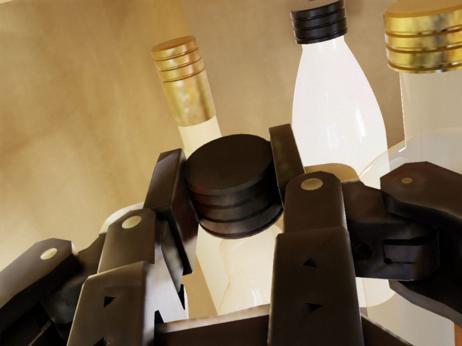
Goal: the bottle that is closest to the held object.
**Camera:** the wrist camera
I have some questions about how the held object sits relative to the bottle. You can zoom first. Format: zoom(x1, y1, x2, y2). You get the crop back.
zoom(140, 106, 380, 346)
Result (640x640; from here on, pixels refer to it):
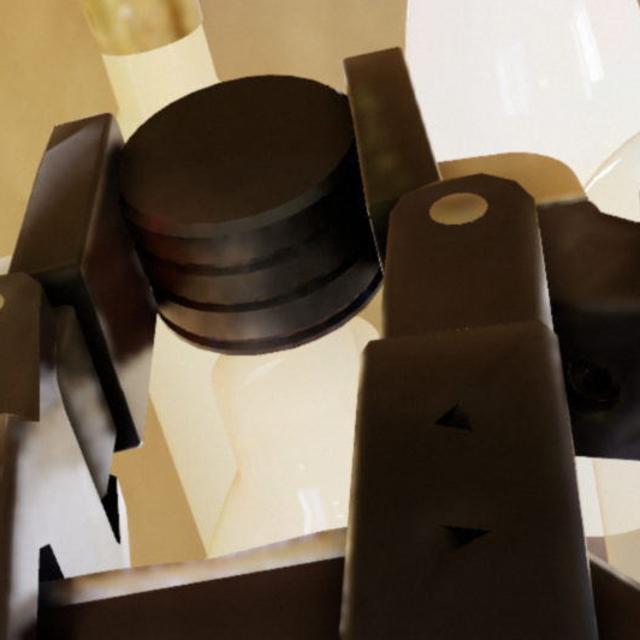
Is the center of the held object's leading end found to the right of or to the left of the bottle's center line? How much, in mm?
0 mm
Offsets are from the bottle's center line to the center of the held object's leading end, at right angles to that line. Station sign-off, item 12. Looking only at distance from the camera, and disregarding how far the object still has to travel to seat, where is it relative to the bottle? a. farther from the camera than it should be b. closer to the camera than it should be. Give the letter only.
b
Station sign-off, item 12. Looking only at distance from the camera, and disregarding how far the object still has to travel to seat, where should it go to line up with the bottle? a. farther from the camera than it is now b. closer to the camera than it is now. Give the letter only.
a
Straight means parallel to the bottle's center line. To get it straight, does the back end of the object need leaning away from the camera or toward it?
Away from the camera
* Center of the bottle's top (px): [295, 360]
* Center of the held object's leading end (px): [271, 267]
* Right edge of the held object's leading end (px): [388, 232]
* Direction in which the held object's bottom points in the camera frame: [0.24, 0.78, 0.58]
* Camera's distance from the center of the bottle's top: 17.2 cm
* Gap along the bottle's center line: 25 mm
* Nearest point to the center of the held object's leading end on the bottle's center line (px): [253, 212]
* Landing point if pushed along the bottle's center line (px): [316, 425]
